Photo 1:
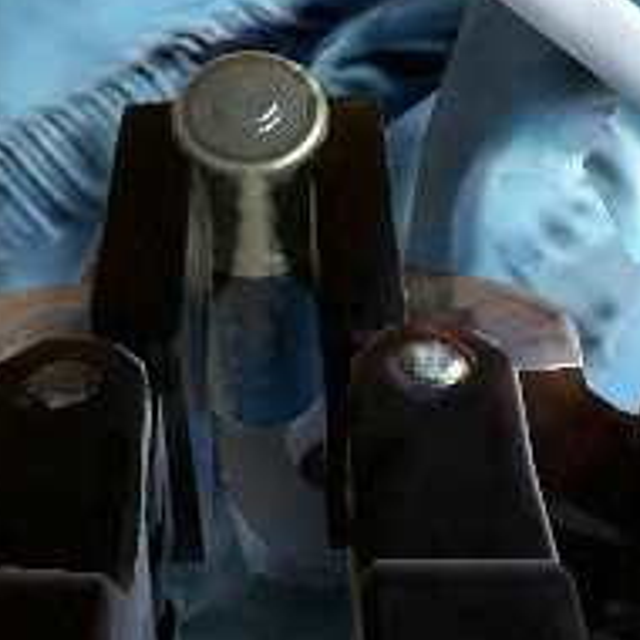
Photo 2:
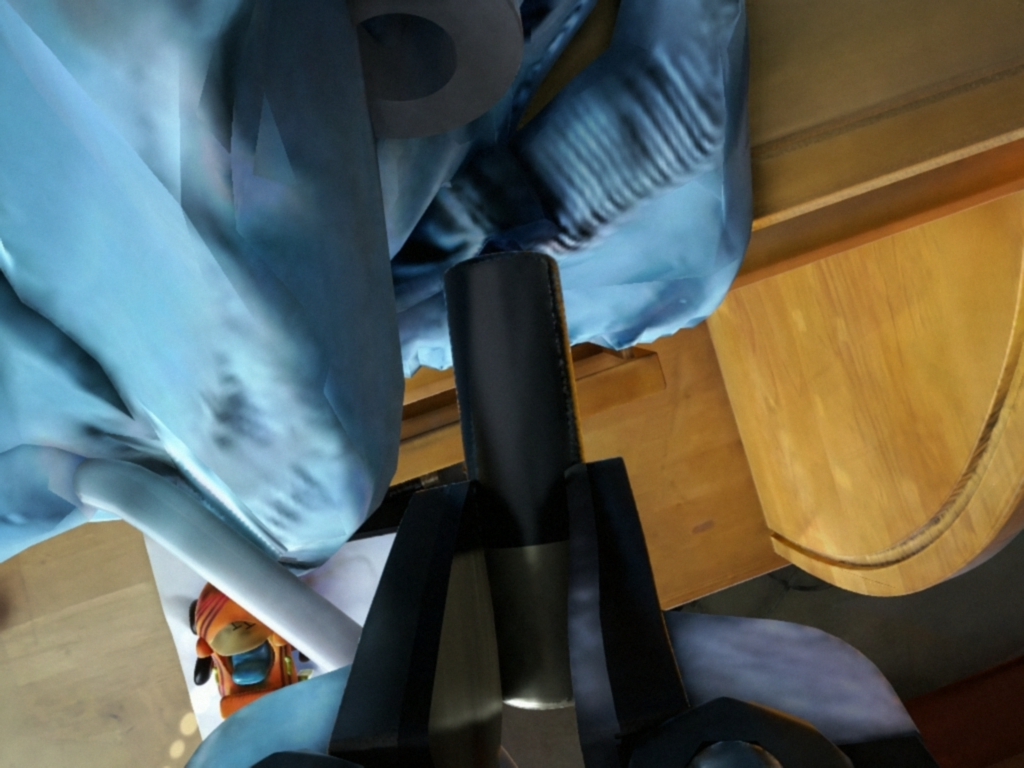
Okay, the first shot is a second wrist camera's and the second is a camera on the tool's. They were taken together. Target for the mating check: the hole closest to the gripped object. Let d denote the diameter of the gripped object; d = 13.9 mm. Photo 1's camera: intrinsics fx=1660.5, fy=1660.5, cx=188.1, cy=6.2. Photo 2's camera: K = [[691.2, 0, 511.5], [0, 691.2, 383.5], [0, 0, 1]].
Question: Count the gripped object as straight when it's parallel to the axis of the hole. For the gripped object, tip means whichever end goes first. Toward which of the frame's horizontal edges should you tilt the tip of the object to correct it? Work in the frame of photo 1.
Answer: Toward the top edge

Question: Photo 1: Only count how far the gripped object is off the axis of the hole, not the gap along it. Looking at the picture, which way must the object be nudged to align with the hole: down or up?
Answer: Up

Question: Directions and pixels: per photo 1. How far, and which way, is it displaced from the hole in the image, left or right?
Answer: 10 mm left

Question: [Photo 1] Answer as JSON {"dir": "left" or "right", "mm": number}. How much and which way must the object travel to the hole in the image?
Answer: {"dir": "right", "mm": 10}

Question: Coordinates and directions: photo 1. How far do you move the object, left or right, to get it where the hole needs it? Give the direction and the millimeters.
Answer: 10 mm right
